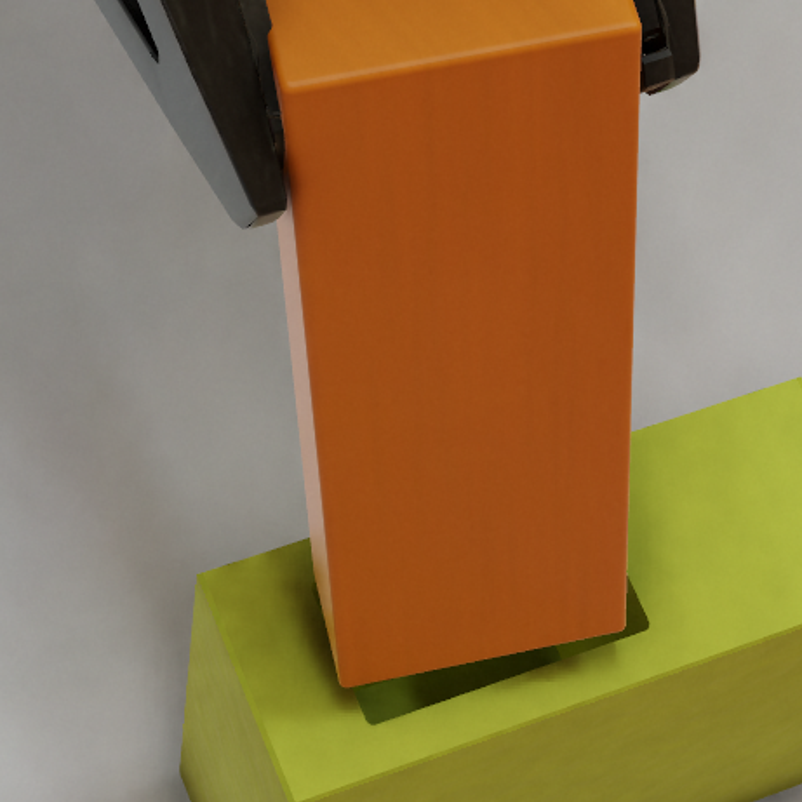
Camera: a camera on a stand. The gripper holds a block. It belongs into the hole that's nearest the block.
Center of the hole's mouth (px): (481, 605)
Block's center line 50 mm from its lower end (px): (456, 293)
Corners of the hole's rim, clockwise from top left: (308, 583), (588, 490), (652, 628), (368, 727)
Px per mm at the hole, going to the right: 10.0
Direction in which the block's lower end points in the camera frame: [-0.02, 0.61, 0.79]
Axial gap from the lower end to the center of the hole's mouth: 5 mm
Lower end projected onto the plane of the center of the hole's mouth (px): (464, 622)
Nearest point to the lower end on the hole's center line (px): (486, 585)
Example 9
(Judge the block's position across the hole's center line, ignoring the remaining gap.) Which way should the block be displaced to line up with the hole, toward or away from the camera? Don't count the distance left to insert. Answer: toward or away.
away
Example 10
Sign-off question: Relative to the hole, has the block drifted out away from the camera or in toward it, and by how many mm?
In toward the camera, 2 mm
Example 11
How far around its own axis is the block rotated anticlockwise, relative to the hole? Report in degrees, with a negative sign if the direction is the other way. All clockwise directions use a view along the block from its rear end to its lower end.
-10.2
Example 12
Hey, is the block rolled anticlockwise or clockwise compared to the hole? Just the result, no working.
Clockwise
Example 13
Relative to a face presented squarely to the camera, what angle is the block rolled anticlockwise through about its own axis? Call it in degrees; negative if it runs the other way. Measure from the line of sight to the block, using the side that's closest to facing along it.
10.5
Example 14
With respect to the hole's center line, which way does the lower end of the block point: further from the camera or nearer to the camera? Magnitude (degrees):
Nearer, 6.5°
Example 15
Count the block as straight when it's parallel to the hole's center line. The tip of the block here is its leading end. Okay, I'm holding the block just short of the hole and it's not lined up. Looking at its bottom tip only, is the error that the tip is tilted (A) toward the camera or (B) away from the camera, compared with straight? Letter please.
A
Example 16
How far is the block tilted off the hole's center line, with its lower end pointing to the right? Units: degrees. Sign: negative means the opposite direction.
8.9
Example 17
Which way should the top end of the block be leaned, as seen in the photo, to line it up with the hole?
Right
